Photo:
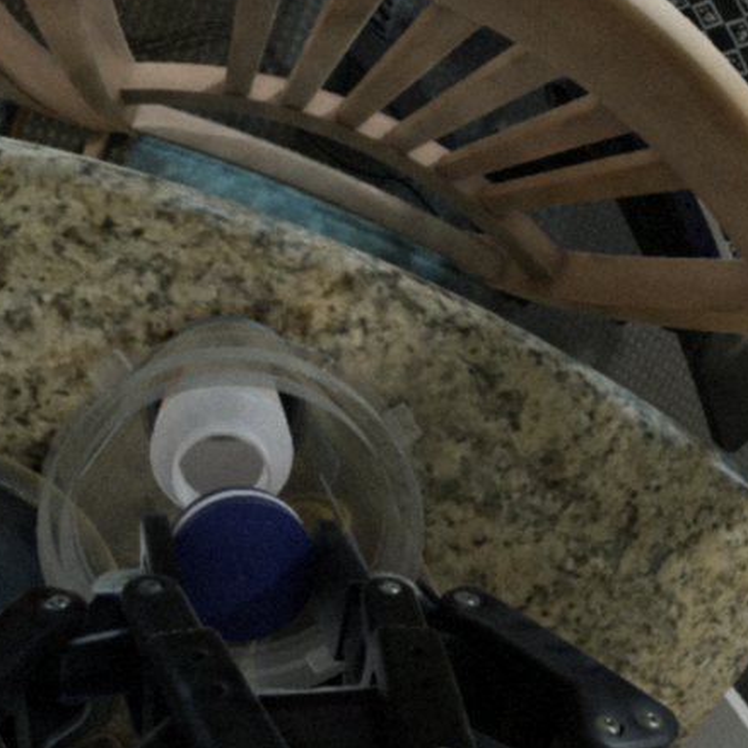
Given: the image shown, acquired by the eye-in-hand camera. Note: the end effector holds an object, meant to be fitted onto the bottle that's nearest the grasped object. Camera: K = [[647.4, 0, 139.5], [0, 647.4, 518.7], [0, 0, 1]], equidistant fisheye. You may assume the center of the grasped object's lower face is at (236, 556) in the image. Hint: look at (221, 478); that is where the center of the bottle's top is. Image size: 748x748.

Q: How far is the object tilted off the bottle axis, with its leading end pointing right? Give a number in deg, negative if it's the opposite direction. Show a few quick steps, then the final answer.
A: Leading end at (236, 556)
10 mm back along its center line: (241, 570)
If it were straight, that would be at (236, 576)
The difference has a component of 5.2 px right
At about 3.84 px/mm, that's 5.2 / 3.84 = 1.4 mm
Its back end leans asin(1.4 / 10) = 8° that way, so its leading end points left
Answer: -8
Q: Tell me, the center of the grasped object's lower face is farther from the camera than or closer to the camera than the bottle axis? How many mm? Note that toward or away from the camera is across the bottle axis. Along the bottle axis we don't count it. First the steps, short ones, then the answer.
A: Leading end at (236, 556), bottle at (221, 478)
Gap along the axis ≈ 36.1 mm
Pushed straight on, it lands at (234, 500)
Its miss has a component of 22.7 px farther from the camera
Scale that way ≈ 2.85 px/mm
Offset = 22.7 / 2.85 = 8.0 mm
Answer: 8.0 mm farther
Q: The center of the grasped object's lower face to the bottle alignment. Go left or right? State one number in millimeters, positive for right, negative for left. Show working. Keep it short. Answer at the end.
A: Leading end at (236, 556), bottle at (221, 478)
Gap along the axis ≈ 36.1 mm
Pushed straight on, it lands at (234, 500)
Its miss has a component of 11.8 px right
Scale that way ≈ 3.11 px/mm
Offset = 11.8 / 3.11 = 3.8 mm
Answer: -3.8
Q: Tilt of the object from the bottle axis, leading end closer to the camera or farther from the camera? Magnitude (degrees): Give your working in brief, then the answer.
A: Leading end at (236, 556)
10 mm back along its center line: (241, 570)
If it were straight, that would be at (236, 576)
The difference has a component of 5.4 px closer to the camera
At about 3.29 px/mm, that's 5.4 / 3.29 = 1.6 mm
Its back end leans asin(1.6 / 10) = 9° that way, so its leading end points farther from the camera
Answer: 9° farther
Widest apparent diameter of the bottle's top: 99 px
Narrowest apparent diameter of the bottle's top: 91 px
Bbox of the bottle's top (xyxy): [172, 430, 271, 523]
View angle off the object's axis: 22°
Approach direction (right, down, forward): [0.11, -0.45, 0.89]
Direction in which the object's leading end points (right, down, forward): [-0.01, -0.29, 0.96]
